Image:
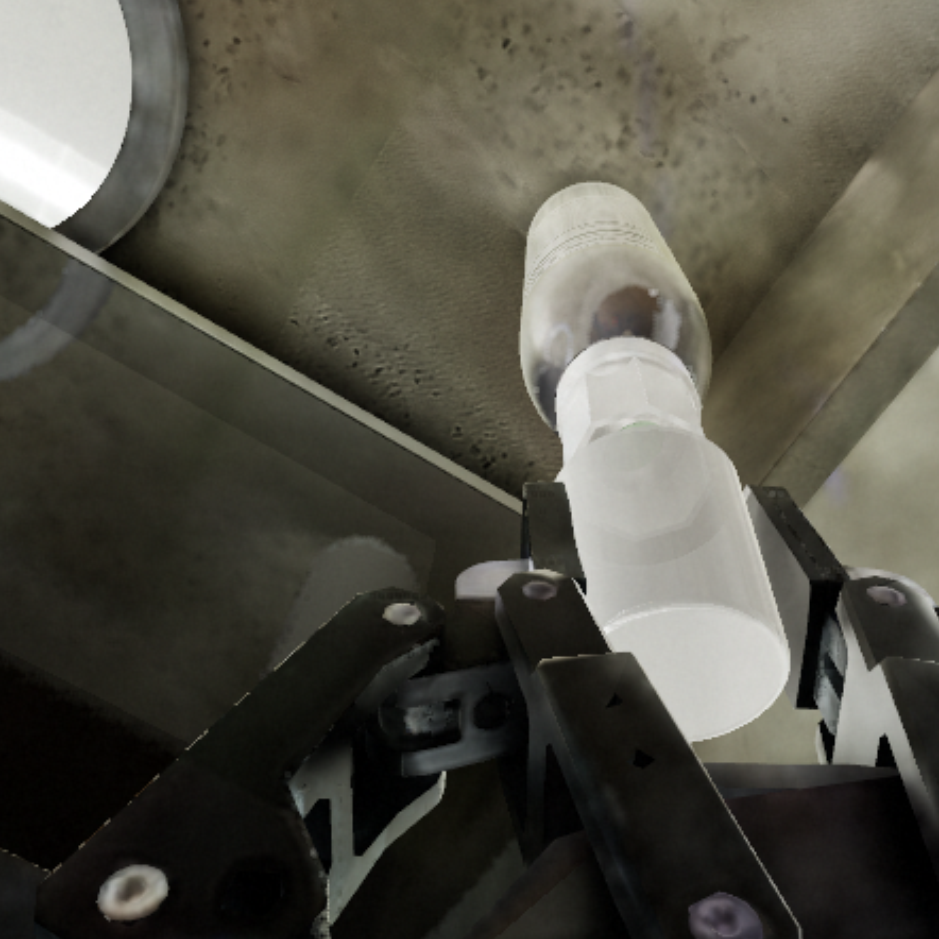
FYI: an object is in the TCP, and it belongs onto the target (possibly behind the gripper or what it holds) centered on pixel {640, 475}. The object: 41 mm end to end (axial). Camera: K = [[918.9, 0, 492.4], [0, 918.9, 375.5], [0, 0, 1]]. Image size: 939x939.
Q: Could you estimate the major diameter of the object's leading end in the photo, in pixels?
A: 190 px
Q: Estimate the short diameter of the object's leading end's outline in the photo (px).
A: 142 px
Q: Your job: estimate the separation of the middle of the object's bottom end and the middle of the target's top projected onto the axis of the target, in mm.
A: 7.8 mm
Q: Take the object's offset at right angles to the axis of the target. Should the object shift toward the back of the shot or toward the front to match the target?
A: Toward the front
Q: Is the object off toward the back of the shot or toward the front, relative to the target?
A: Toward the back
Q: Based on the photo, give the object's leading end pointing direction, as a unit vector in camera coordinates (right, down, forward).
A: [0.00, -0.55, 0.83]
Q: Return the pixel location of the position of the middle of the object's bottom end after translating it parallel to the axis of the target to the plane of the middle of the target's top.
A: x=640, y=482
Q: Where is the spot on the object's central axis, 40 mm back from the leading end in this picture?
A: x=681, y=674
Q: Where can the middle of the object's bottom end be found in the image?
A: x=644, y=501
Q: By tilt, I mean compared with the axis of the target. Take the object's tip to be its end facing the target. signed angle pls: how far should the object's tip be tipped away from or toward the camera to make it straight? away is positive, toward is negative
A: +13°
